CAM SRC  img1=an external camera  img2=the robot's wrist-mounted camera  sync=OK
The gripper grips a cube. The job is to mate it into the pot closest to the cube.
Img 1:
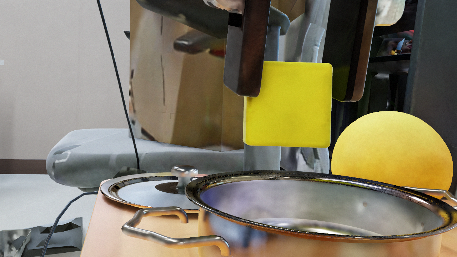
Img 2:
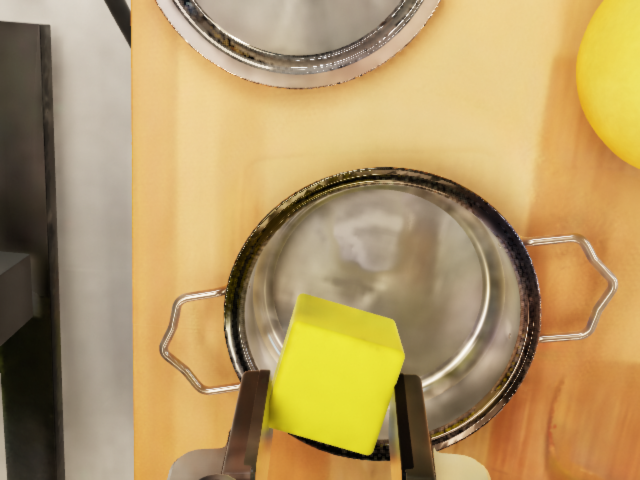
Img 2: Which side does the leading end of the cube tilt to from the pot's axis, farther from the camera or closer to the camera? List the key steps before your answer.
If it were straight, the cube would be seen about 26° from end-on
It's seen about 20° from end-on
Its rear end leans 26 - 20 = 6° closer to the camera, so its leading end points farther from the camera
=> farther
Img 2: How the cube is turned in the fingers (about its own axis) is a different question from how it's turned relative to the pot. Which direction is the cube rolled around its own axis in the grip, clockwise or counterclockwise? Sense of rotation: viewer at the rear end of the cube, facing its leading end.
clockwise
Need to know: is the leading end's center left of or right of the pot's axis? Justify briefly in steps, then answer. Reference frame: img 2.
Leading end at [333, 351], pot at [381, 324]
Gap along the axis ≈ 18.7 mm
Pushed straight in, it lands at [333, 325]
Its miss has a component of 48.1 px left
Scale that way ≈ 3.16 px/mm
Offset = 48.1 / 3.16 = 15.2 mm
=> left
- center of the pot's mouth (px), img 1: [315, 194]
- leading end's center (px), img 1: [283, 145]
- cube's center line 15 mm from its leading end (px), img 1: [284, 105]
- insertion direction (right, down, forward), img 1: [-0.06, 0.99, 0.09]
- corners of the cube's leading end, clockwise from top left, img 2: [299, 290], [396, 319], [366, 409], [271, 382]
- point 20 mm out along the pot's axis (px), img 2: [386, 352]
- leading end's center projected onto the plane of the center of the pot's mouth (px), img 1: [279, 195]
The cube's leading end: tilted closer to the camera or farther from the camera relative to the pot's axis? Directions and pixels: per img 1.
closer
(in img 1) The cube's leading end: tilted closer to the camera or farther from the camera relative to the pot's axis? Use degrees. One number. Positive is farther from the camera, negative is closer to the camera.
-5
